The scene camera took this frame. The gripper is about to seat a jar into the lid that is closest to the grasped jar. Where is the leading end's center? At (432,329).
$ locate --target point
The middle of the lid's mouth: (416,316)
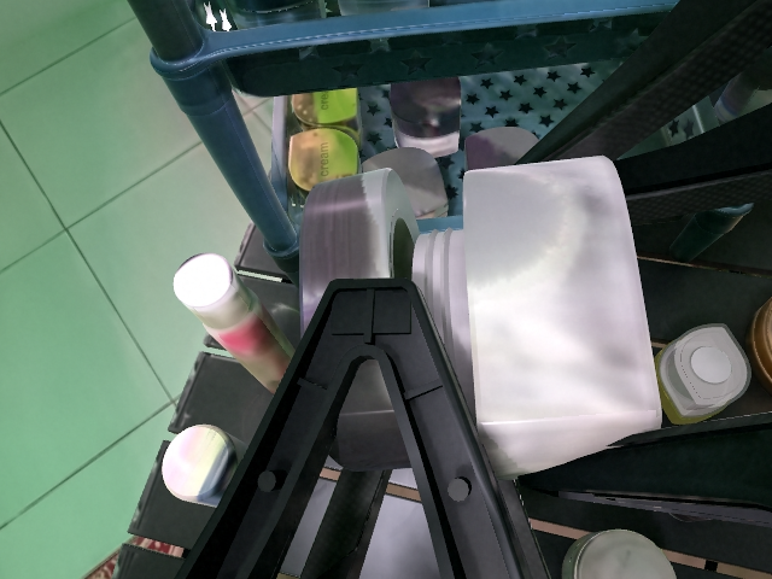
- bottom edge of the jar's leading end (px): (440,425)
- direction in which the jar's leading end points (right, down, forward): [-0.97, 0.10, 0.23]
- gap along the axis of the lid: 2.6 mm
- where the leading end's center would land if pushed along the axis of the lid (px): (418,331)

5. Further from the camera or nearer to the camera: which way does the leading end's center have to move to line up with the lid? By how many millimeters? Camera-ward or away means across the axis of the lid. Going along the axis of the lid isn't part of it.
further, 0.9 mm

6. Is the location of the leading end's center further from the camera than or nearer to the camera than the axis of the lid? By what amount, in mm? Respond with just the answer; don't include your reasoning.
nearer, 0.9 mm

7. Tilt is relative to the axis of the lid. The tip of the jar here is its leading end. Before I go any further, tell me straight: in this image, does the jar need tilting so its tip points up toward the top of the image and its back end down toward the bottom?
No

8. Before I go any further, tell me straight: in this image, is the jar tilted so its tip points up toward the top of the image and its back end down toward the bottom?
Yes

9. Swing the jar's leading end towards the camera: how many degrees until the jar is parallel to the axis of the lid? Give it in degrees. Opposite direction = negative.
2

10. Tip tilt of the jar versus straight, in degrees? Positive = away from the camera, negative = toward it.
+2°
